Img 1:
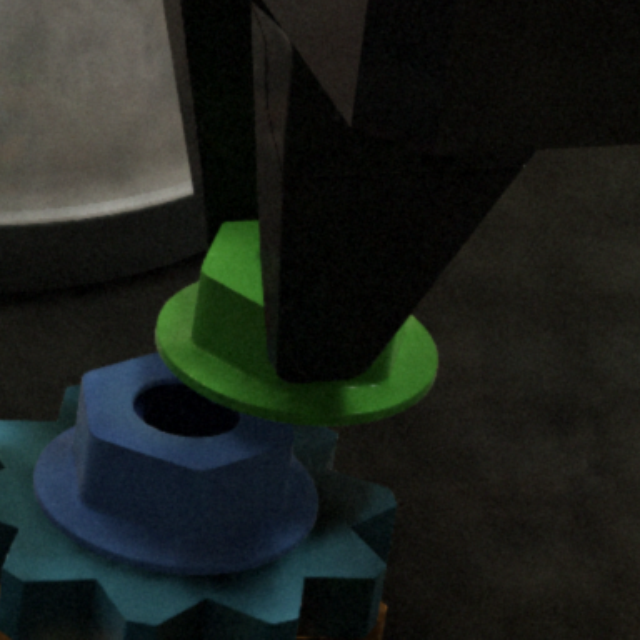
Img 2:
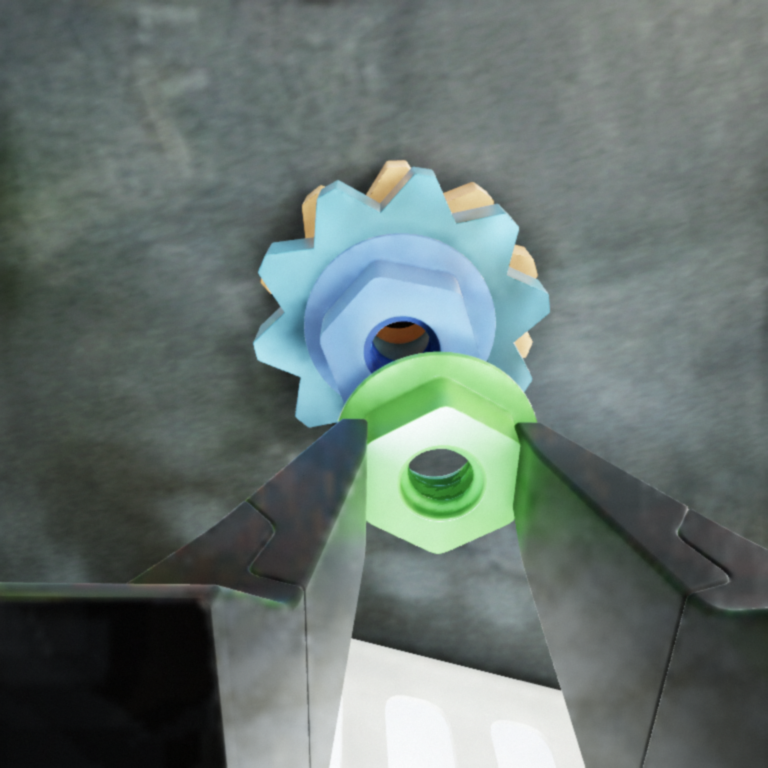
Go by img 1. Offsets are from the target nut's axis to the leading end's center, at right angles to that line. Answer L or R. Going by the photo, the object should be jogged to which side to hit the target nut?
L
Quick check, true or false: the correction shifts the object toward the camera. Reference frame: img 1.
True
